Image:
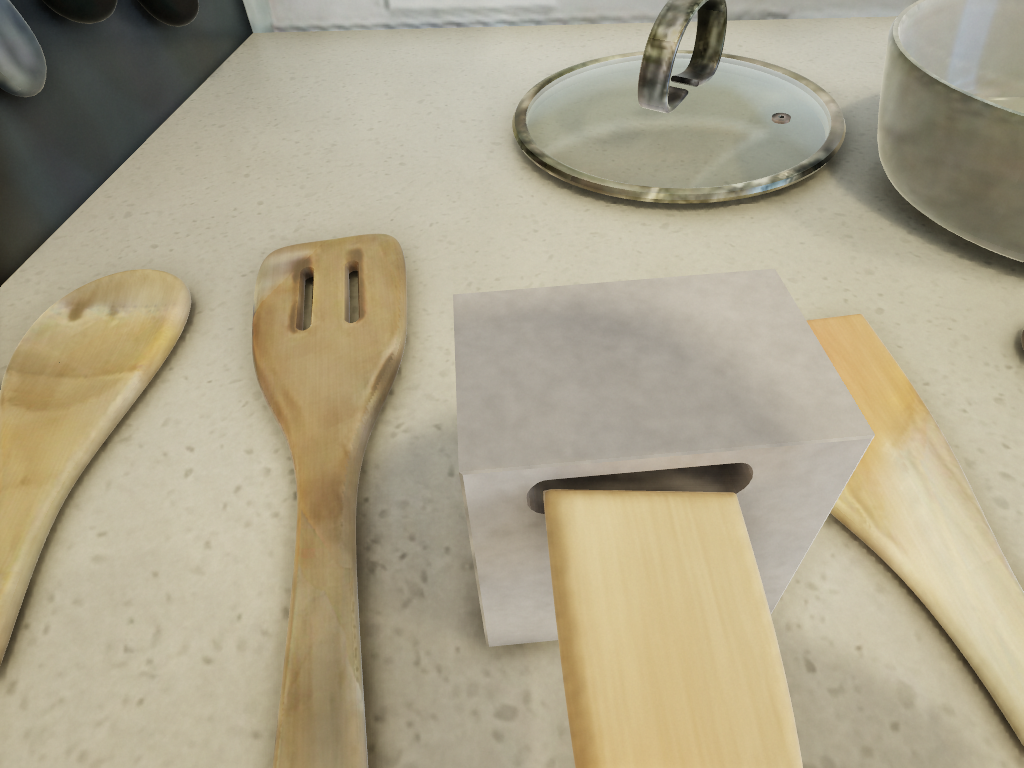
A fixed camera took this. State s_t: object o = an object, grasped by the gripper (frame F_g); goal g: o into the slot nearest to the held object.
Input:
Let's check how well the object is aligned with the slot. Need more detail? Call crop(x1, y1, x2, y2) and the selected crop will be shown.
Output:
crop(420, 308, 880, 768)
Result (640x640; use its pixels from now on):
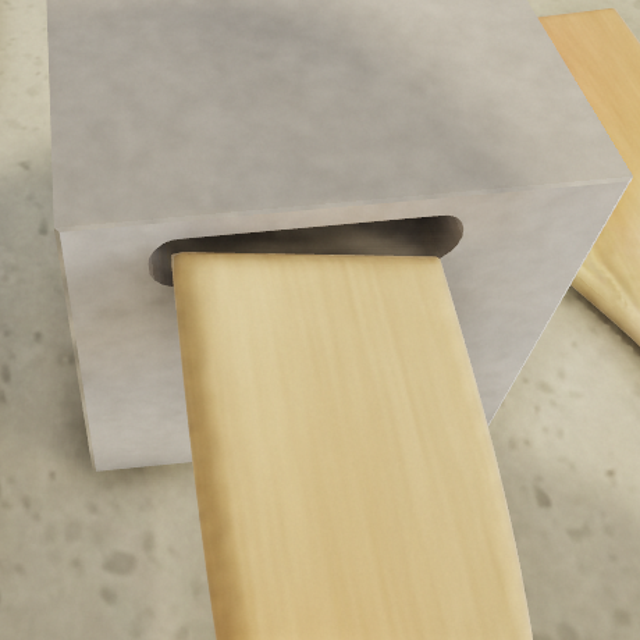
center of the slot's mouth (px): [305, 252]
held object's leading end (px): [308, 256]
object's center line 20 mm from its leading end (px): [341, 406]
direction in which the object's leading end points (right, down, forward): [-0.08, -0.81, 0.58]
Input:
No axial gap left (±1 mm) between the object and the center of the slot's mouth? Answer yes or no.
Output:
yes
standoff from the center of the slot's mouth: 0.7 mm
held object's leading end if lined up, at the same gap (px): [306, 256]
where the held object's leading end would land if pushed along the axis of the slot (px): [307, 252]
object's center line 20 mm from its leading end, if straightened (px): [345, 397]
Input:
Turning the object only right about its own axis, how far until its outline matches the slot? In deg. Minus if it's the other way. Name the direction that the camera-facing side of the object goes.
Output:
-13
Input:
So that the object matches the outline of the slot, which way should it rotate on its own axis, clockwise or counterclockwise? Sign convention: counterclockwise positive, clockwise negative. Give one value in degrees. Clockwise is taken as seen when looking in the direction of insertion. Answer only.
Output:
+13
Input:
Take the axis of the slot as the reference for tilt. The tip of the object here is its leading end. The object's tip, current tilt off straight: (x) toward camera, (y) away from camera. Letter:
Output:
x
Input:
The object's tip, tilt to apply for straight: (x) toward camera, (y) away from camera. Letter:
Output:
y
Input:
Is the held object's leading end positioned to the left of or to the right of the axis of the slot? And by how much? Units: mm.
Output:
0.2 mm right
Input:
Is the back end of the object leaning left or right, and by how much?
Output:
Left, 2°
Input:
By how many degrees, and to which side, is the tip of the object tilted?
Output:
2° to the right
